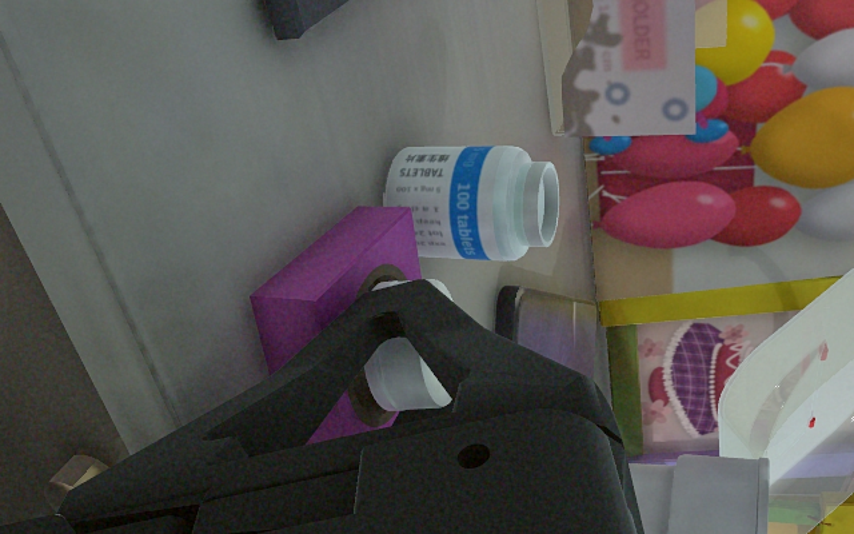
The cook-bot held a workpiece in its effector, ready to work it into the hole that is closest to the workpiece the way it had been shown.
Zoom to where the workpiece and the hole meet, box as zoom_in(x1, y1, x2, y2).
zoom_in(230, 250, 500, 520)
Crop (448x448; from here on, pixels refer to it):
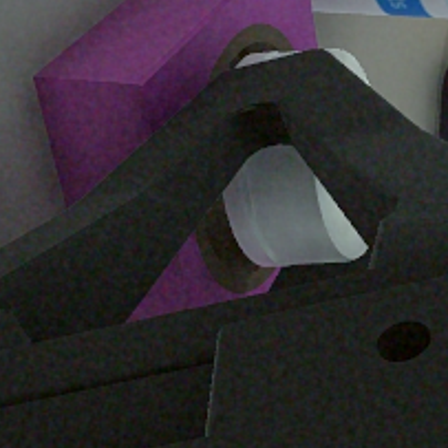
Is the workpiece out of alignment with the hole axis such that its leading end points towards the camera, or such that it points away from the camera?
towards
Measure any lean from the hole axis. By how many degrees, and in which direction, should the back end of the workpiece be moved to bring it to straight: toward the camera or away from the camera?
1.9°, toward the camera
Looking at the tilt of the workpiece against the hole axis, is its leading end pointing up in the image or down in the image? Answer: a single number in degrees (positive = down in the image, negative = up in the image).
7.9
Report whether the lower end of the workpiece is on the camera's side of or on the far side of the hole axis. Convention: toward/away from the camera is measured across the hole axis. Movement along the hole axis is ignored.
camera's side
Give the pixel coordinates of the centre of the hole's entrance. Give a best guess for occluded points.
[256, 157]
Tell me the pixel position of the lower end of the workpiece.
[264, 158]
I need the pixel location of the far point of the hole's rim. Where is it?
[302, 161]
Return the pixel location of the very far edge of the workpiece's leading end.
[303, 162]
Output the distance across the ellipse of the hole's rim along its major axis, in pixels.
234
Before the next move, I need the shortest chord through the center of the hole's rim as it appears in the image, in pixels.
101
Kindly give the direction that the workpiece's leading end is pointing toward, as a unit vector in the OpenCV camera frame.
[-0.94, 0.09, 0.34]
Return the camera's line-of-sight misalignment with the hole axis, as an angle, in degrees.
64.2
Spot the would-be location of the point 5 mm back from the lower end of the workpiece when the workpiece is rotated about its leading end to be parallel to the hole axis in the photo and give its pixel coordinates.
[299, 162]
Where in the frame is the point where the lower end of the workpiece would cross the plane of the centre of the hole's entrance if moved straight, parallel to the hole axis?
[248, 157]
